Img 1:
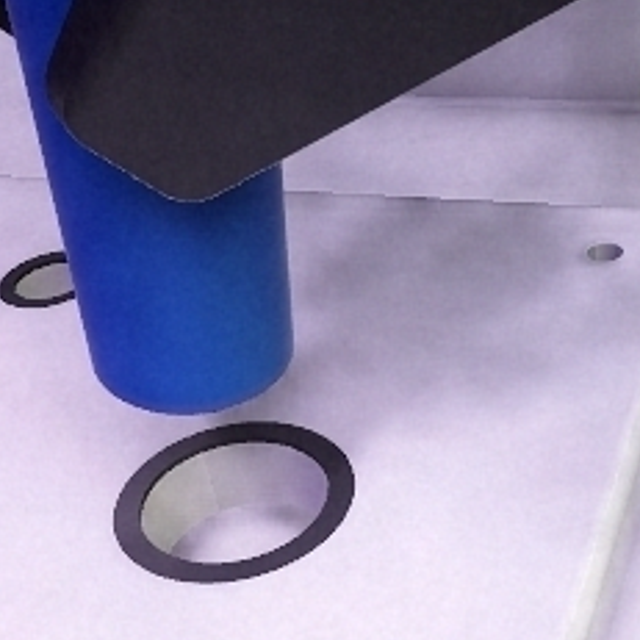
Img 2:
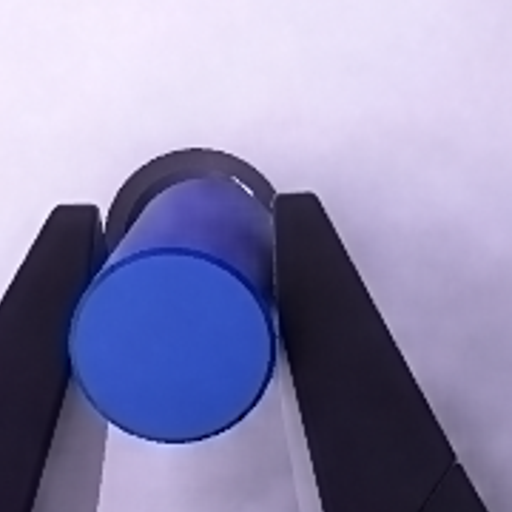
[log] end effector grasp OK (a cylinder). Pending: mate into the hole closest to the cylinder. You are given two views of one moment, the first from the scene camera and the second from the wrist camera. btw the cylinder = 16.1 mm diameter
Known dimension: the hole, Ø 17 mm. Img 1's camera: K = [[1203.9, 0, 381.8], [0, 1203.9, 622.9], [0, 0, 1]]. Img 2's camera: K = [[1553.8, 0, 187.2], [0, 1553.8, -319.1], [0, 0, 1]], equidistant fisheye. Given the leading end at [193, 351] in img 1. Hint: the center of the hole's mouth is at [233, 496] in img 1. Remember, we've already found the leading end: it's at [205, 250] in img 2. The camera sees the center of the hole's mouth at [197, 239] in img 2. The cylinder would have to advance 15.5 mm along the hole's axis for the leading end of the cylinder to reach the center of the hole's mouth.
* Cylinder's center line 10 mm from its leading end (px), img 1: [177, 243]
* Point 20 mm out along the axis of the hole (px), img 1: [179, 300]
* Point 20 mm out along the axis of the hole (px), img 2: [212, 254]
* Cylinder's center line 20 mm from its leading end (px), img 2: [194, 282]
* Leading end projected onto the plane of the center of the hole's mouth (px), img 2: [194, 238]
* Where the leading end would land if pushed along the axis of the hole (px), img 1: [234, 498]
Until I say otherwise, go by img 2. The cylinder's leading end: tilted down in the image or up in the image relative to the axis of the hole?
Up
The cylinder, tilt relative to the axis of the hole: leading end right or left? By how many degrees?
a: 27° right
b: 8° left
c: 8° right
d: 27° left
c
